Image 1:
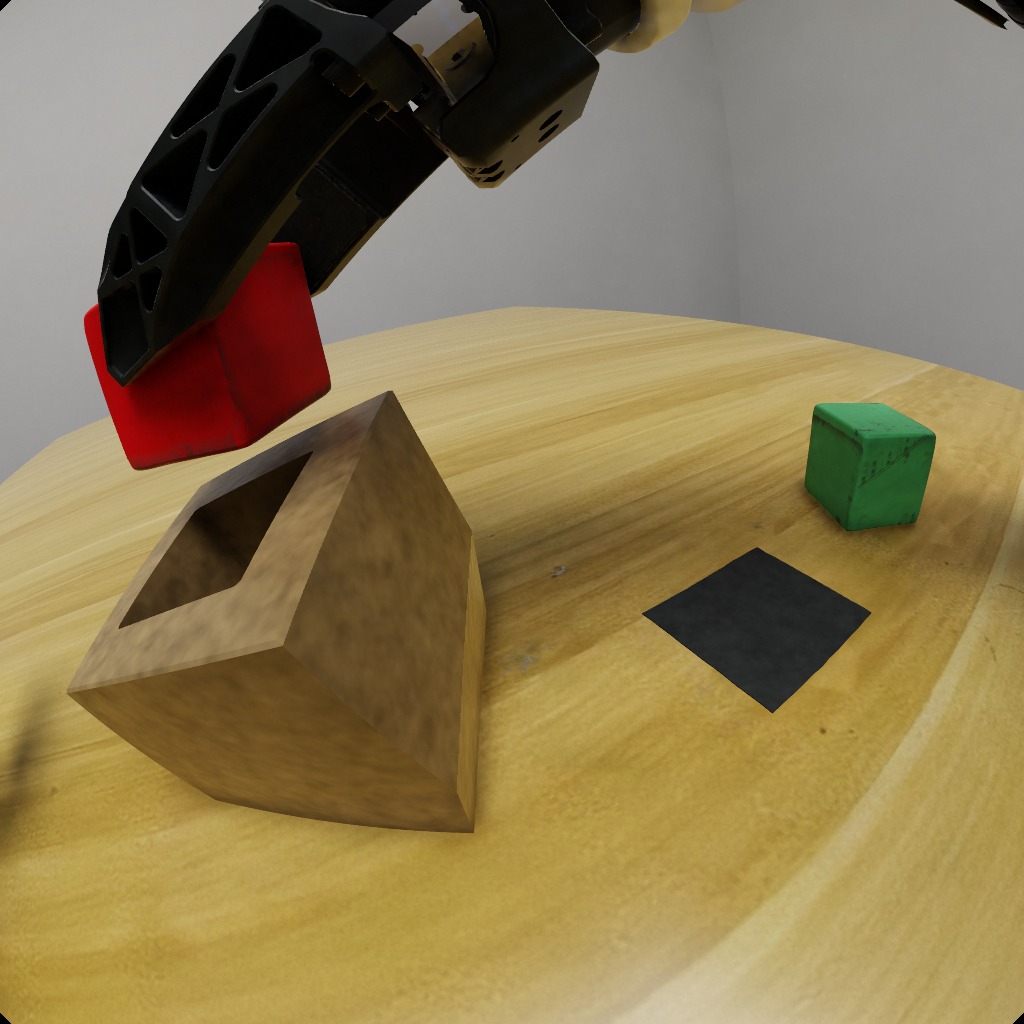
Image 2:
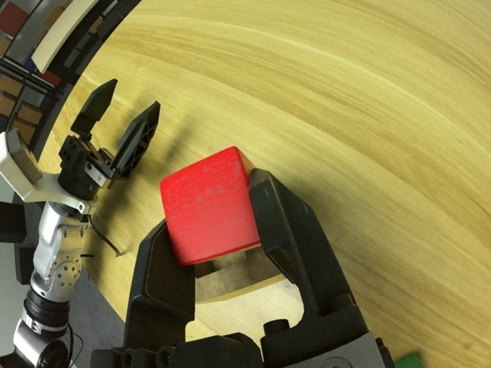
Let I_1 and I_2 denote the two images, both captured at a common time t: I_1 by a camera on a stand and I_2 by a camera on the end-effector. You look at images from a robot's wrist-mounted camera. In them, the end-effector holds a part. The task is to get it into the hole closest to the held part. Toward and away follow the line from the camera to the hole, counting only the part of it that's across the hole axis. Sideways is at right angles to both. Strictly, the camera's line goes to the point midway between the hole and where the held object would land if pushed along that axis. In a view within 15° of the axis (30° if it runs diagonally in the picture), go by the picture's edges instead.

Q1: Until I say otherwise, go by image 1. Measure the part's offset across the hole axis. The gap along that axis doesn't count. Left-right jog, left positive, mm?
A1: 18.8 mm
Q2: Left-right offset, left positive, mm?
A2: -18.8 mm
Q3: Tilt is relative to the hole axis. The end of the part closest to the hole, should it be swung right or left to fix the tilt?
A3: It should be swung right.
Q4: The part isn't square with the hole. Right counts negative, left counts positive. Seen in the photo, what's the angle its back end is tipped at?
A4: -15.1°
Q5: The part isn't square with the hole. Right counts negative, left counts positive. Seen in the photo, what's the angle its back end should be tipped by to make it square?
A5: 15.1°
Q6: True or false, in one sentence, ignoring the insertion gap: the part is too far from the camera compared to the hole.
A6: True, it is too far from the camera.
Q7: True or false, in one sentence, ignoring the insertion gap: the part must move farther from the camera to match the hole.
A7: False, it must not move farther from the camera.
